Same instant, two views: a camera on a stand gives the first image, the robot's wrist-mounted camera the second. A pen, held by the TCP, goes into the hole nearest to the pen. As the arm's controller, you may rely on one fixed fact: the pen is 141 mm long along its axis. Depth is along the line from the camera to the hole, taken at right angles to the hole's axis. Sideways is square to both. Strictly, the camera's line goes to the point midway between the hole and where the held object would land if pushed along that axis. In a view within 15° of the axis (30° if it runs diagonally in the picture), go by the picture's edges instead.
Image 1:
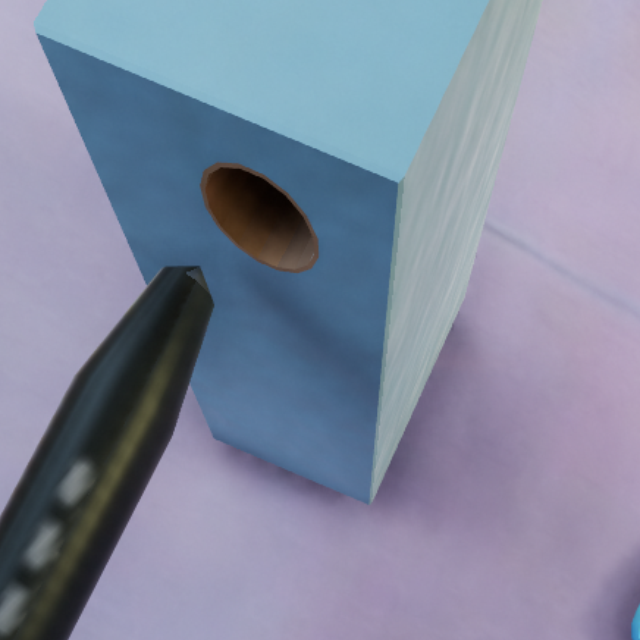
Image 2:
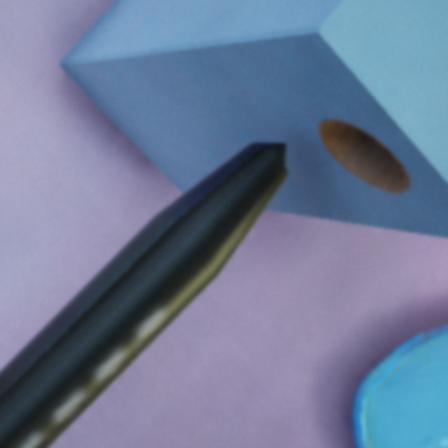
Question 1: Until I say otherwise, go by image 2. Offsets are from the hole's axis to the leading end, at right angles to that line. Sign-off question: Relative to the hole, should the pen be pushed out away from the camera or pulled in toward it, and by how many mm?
In toward the camera, 3 mm

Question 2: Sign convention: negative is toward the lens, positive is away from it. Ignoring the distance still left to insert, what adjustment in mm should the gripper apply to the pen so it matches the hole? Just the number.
-3

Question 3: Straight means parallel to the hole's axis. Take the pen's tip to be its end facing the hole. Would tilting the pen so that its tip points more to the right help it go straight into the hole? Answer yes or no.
no

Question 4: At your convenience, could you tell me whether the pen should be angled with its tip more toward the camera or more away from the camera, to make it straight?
Away

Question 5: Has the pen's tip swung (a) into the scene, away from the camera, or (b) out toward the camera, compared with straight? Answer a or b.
b

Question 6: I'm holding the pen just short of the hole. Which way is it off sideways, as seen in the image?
Left.

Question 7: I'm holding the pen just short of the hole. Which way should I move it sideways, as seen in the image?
Right.

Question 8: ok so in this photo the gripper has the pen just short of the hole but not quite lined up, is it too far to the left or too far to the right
too far to the left
